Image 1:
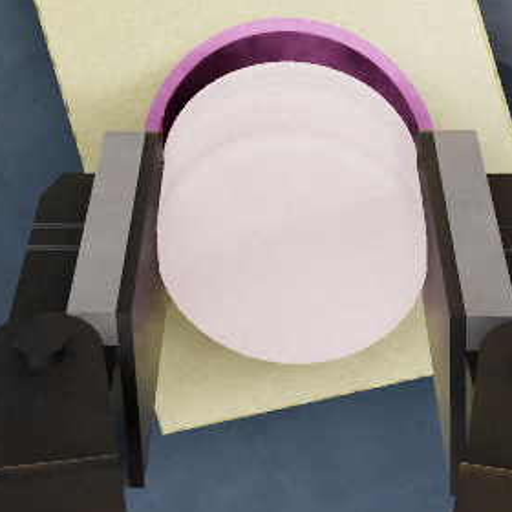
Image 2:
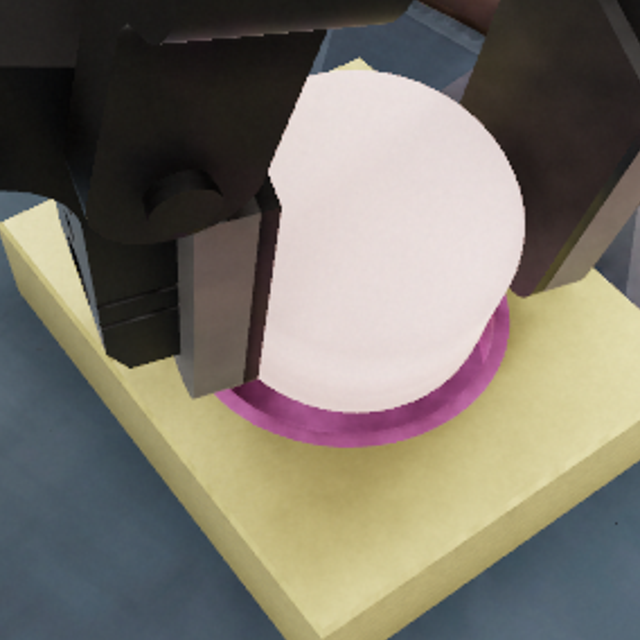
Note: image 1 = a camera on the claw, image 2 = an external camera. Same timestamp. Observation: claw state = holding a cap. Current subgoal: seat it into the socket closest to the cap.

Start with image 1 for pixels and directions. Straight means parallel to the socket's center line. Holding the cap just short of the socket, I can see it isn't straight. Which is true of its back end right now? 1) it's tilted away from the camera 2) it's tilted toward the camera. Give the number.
1

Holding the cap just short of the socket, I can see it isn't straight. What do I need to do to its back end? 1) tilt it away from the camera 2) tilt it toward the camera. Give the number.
2

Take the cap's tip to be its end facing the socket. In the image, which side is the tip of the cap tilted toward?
Left
